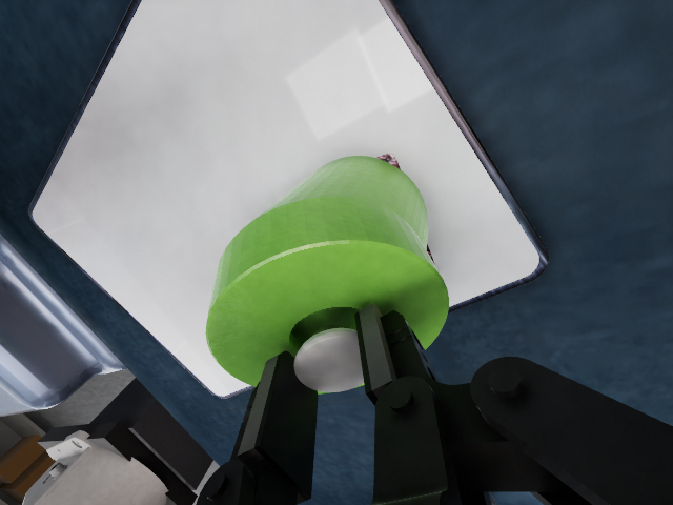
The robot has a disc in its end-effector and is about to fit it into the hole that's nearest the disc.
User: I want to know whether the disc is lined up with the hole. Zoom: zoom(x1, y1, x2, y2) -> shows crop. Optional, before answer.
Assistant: zoom(230, 220, 410, 400)
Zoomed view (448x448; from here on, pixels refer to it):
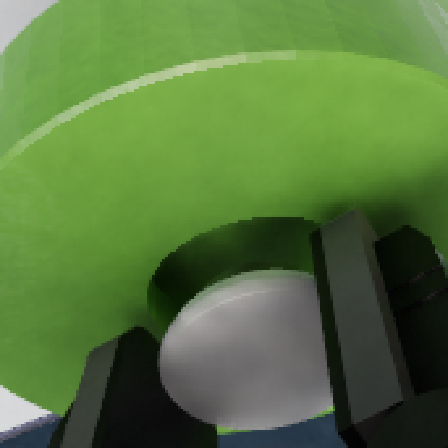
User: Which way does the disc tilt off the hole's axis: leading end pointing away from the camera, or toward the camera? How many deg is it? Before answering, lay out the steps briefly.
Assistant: Leading end at (259,311)
10 mm back along its center line: (268,369)
If it were straight, that would be at (270,376)
The difference has a component of 6.2 px toward the camera
At about 3.94 px/mm, that's 6.2 / 3.94 = 1.6 mm
Its back end leans asin(1.6 / 10) = 9° that way, so its leading end points away from the camera
=> away, 9°
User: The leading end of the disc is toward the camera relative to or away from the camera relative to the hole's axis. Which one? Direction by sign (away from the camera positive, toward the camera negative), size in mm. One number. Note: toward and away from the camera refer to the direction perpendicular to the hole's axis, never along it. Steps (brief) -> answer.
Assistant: Leading end at (259,311), hole at (257,289)
Gap along the axis ≈ 3.7 mm
Pushed straight in, it lands at (255,289)
Its miss has a component of 0.4 px toward the camera
Scale that way ≈ 4.04 px/mm
Offset = 0.4 / 4.04 = 0.1 mm
=> -0.1
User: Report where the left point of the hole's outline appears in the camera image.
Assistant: (148,310)
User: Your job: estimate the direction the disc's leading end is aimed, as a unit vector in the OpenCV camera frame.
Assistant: [-0.13, -0.51, 0.85]
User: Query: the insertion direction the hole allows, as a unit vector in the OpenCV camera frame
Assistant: [-0.16, -0.64, 0.75]
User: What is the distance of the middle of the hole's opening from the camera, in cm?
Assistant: 11.9 cm
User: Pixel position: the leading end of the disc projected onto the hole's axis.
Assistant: (260,311)
